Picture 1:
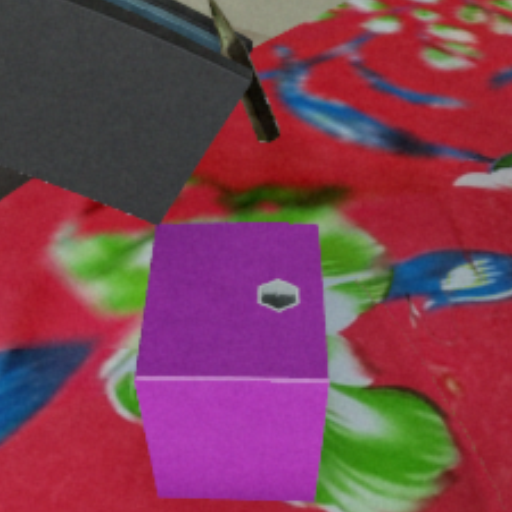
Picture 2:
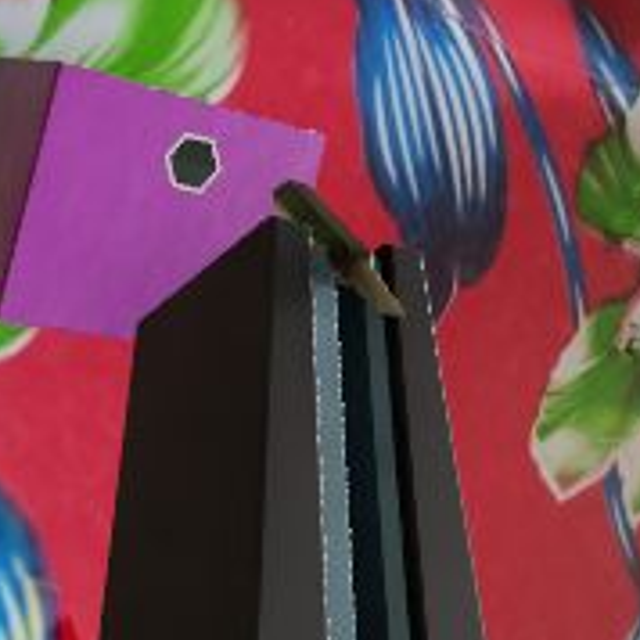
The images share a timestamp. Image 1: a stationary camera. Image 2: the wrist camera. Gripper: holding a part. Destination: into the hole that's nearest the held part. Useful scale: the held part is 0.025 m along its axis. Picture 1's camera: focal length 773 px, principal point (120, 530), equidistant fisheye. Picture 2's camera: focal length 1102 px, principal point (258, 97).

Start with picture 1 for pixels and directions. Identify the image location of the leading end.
(269, 137)

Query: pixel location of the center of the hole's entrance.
(278, 295)

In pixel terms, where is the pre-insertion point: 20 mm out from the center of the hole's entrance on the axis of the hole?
(278, 209)

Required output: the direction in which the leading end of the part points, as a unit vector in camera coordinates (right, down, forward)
[0.43, 0.54, 0.72]

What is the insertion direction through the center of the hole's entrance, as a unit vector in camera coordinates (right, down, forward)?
[0.15, 0.48, 0.87]

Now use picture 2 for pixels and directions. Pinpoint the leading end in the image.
(290, 195)

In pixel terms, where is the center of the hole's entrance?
(193, 163)

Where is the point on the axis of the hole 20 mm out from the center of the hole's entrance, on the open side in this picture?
(271, 180)

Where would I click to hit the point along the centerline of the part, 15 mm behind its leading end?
(346, 259)

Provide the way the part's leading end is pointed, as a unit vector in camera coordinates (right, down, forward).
[-0.33, -0.32, 0.89]

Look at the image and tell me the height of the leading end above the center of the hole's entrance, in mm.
31

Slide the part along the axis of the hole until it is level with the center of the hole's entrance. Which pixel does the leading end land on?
(161, 164)

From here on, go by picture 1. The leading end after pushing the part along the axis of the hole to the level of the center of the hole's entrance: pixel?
(271, 278)

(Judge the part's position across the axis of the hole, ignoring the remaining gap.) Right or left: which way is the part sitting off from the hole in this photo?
left

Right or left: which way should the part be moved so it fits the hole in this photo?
right

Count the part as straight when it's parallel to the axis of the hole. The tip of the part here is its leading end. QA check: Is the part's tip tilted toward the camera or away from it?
The tip is tilted 5° toward the camera.

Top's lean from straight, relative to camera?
5° away from the camera.

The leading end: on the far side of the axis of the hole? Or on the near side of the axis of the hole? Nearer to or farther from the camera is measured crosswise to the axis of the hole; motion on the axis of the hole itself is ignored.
Far side

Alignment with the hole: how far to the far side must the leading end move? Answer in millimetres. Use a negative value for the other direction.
-5

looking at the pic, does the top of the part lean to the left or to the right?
left

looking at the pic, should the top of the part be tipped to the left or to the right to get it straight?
right
